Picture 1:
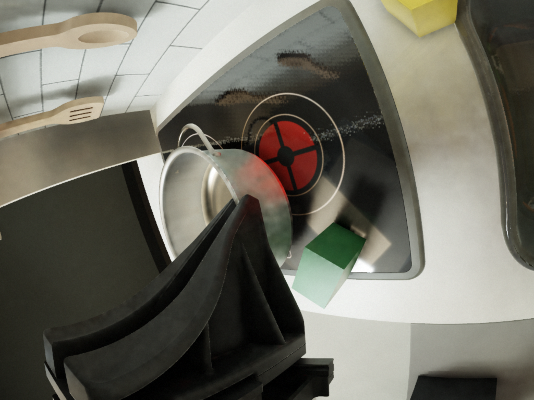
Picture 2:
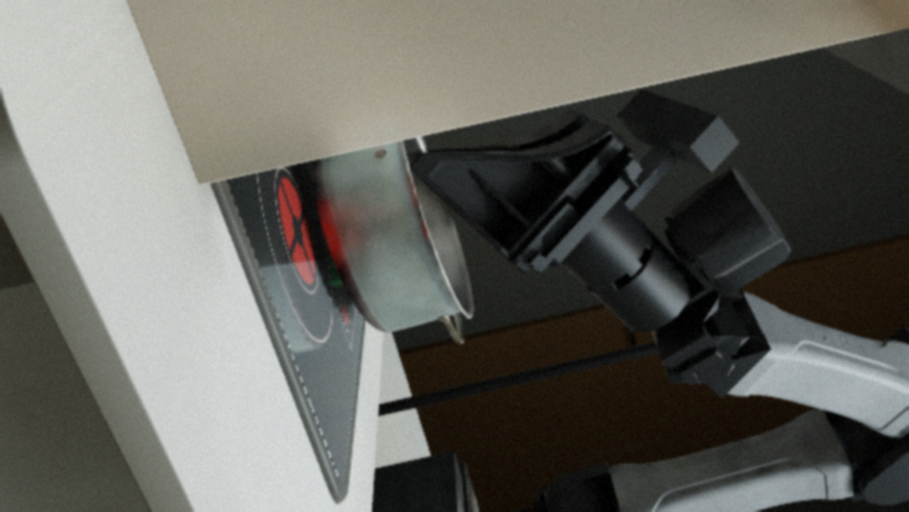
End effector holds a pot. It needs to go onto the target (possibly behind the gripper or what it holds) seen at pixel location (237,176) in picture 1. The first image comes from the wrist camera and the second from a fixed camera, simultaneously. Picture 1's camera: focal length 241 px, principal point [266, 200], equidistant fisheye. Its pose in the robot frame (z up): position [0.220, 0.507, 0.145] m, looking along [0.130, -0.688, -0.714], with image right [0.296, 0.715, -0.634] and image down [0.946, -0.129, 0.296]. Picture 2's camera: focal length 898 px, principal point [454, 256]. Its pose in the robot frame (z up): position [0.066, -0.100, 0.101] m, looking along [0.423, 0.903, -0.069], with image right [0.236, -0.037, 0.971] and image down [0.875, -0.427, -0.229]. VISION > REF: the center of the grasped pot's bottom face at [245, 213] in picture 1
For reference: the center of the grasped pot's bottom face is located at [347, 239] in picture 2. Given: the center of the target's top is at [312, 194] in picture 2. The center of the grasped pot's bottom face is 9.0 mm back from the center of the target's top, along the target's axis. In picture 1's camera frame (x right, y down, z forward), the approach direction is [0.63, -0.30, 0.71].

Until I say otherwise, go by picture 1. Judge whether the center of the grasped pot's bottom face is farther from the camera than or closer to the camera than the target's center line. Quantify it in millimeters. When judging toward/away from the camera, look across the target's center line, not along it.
2 mm closer
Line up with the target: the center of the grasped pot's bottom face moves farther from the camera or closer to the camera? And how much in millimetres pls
2 mm farther
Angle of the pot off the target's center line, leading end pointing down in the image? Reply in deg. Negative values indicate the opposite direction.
5
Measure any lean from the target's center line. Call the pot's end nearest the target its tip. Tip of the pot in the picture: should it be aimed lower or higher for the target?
higher
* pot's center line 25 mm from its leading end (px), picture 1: [222, 220]
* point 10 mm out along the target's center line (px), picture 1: [229, 179]
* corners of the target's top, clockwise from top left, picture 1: [156, 133], [334, 0], [412, 273], [198, 260]
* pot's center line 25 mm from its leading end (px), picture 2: [389, 225]
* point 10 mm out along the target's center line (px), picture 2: [331, 190]
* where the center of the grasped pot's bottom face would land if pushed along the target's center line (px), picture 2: [331, 243]
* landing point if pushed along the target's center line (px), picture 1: [252, 209]
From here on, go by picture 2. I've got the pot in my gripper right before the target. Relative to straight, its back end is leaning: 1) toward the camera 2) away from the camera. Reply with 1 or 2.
1
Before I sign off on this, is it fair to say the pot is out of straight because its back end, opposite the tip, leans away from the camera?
No
